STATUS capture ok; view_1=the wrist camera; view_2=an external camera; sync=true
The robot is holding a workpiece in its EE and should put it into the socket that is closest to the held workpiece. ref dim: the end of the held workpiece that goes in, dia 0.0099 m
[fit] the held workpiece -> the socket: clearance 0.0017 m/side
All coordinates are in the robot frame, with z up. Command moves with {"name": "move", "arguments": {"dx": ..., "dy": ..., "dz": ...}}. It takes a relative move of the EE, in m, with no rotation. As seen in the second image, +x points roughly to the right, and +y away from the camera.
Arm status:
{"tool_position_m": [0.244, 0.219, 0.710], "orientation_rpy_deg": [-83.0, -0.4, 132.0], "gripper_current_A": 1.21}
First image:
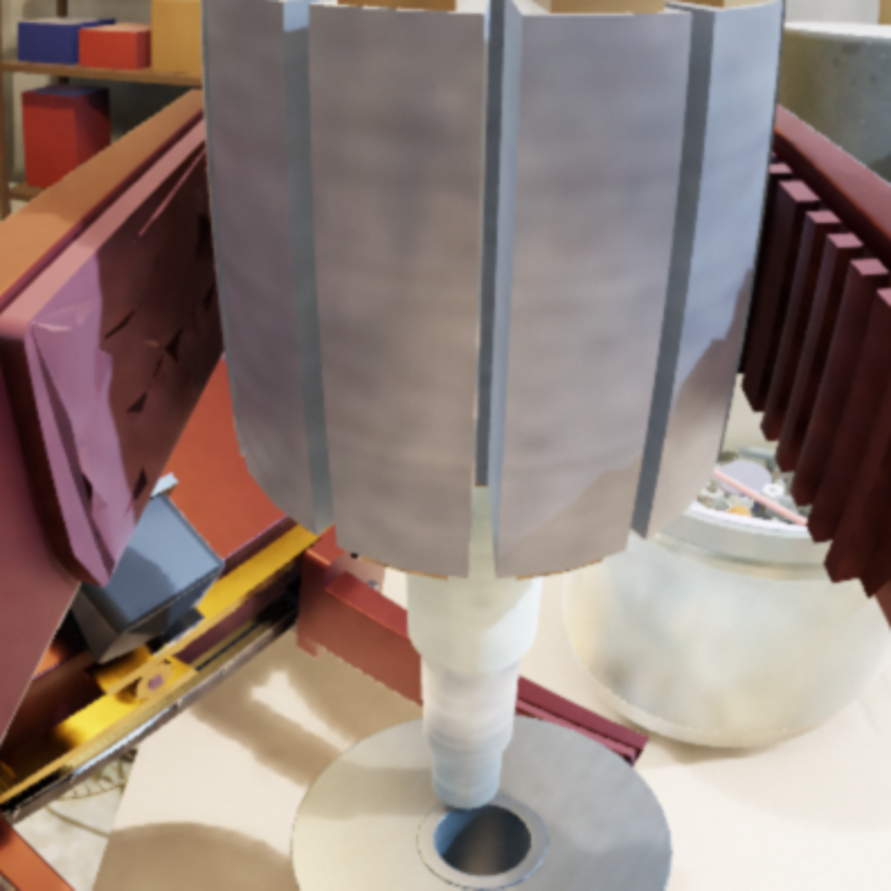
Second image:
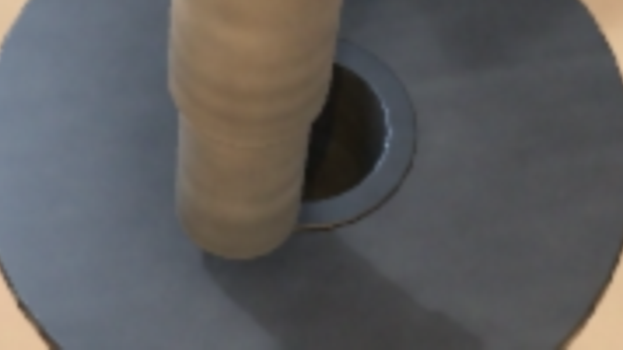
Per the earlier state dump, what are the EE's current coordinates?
[0.244, 0.219, 0.710]
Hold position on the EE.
{"name": "move", "arguments": {"dx": 0.000, "dy": 0.000, "dz": 0.000}}
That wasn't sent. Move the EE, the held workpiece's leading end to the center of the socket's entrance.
{"name": "move", "arguments": {"dx": 0.006, "dy": 0.009, "dz": -0.001}}
